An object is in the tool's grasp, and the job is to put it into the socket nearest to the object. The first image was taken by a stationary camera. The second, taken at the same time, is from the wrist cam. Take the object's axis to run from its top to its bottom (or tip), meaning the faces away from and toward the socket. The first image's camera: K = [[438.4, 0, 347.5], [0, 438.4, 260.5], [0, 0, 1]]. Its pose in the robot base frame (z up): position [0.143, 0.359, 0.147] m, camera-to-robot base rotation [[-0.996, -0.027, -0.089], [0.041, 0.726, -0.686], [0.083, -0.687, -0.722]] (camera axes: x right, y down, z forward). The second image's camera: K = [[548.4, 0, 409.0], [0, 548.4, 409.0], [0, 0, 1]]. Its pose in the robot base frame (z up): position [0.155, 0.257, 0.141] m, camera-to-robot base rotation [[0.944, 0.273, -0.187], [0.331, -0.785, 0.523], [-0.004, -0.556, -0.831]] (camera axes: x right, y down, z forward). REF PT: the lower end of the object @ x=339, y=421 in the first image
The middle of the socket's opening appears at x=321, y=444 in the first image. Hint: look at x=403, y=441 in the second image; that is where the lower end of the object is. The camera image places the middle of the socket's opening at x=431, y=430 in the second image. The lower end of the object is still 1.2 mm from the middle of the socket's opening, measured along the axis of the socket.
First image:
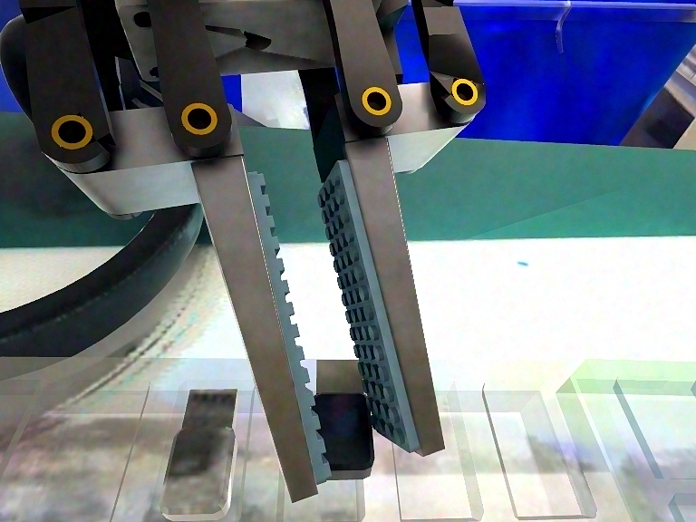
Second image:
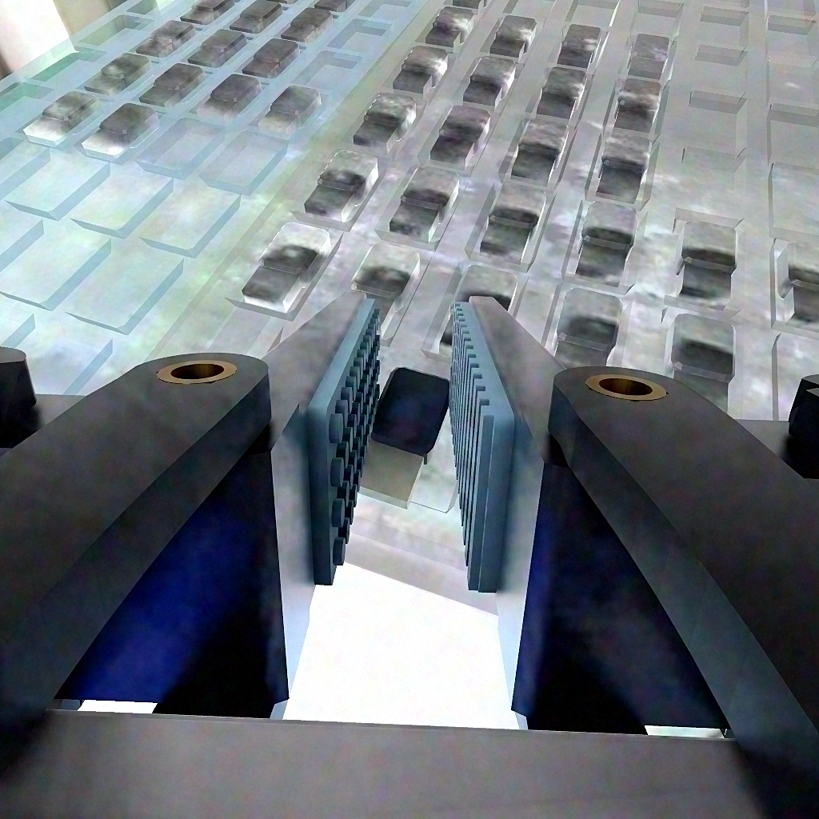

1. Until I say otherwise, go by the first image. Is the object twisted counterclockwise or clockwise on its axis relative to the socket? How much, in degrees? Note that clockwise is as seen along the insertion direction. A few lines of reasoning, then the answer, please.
Across its bottom, its midline runs from x=311, y=421 to x=368, y=421
Matched to the socket, that would run from x=311, y=421 to x=368, y=421
So it's rolled about 0°
Answer: 0 degrees

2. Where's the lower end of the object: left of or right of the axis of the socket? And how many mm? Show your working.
Bottom at x=339, y=421, socket at x=321, y=444
Gap along the axis ≈ 1.2 mm
Pushed straight in, it lands at x=339, y=423
Its miss has a component of 15.0 px right
Scale that way ≈ 4.02 px/mm
Offset = 15.0 / 4.02 = 3.7 mm
Answer: 3.7 mm right

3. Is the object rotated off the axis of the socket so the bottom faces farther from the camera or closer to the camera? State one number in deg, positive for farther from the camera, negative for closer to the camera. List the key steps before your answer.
If it were straight, the object would be seen about 24° from end-on
It's seen about 27° from end-on
Its top leans 27 - 24 = 3° farther from the camera, so its bottom points closer to the camera
Answer: -3

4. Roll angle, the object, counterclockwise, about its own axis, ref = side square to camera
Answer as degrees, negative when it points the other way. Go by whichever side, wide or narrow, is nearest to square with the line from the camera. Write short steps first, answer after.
Across its bottom, its midline runs from x=311, y=421 to x=368, y=421
Square to the camera, that would run from x=311, y=418 to x=368, y=424
So it's rolled about 7° counterclockwise
Answer: +7

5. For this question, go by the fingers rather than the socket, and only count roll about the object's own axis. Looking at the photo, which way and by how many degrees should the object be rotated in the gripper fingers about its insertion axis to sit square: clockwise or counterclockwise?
counterclockwise, 17°

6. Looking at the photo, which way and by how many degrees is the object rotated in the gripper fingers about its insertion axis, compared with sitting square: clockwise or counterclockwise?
clockwise, 17°

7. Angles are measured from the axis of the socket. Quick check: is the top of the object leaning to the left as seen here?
Yes.

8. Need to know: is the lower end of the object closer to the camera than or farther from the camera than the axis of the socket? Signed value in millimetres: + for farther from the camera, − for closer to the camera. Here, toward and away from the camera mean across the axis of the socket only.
+5.9

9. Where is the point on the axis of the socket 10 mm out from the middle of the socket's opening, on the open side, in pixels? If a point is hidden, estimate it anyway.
x=323, y=428

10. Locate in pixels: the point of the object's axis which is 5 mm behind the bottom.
x=340, y=411

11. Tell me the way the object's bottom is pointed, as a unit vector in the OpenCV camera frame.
[-0.06, 0.73, 0.68]

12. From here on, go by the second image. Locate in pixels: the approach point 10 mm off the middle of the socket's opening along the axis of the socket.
x=432, y=405

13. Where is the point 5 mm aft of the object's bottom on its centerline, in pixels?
x=403, y=431

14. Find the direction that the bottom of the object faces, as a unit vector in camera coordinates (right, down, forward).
[0.00, 0.49, 0.87]

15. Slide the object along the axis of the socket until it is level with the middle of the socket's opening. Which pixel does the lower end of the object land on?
x=403, y=444

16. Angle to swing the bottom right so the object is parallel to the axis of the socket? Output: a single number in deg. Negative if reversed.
0
